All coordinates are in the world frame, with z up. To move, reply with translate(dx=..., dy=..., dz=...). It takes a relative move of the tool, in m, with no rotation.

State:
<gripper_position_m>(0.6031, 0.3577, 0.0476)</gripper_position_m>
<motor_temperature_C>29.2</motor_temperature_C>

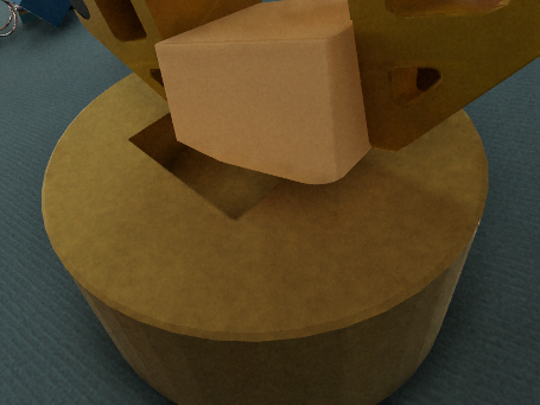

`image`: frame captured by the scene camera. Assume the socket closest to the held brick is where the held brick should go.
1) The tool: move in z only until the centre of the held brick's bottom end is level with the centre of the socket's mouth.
translate(dx=0.0000, dy=0.0000, dz=-0.0058)
